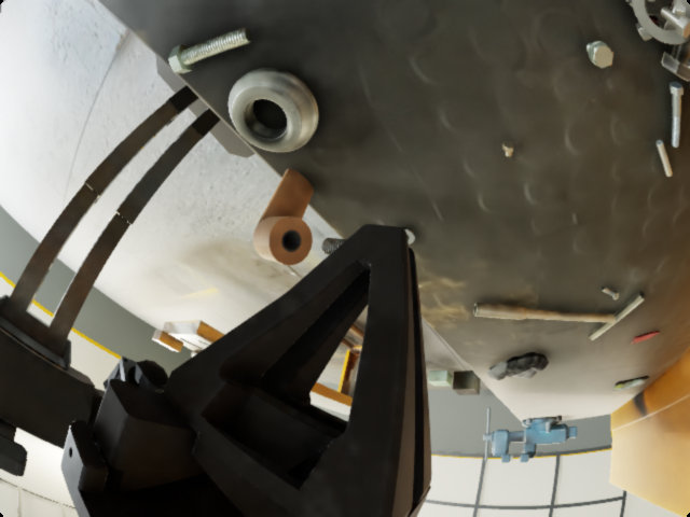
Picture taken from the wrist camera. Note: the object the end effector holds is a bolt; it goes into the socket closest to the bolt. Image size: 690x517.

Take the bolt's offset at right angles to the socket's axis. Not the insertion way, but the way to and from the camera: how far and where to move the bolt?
3 mm farther from the camera
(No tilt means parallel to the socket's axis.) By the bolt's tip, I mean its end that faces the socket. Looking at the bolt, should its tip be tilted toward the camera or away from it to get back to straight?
away
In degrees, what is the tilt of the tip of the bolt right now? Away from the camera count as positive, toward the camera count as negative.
-21°
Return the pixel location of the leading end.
(325, 245)
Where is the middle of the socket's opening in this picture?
(291, 241)
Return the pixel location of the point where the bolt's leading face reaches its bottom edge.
(324, 254)
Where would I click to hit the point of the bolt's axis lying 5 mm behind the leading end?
(337, 247)
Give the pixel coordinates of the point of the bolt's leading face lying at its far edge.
(330, 246)
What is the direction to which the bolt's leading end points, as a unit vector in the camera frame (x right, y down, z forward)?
[-0.85, -0.10, 0.52]
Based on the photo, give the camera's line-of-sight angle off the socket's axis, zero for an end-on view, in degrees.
27°
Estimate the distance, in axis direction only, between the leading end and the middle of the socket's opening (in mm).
34 mm
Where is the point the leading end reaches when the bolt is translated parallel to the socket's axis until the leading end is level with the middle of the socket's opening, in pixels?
(285, 240)
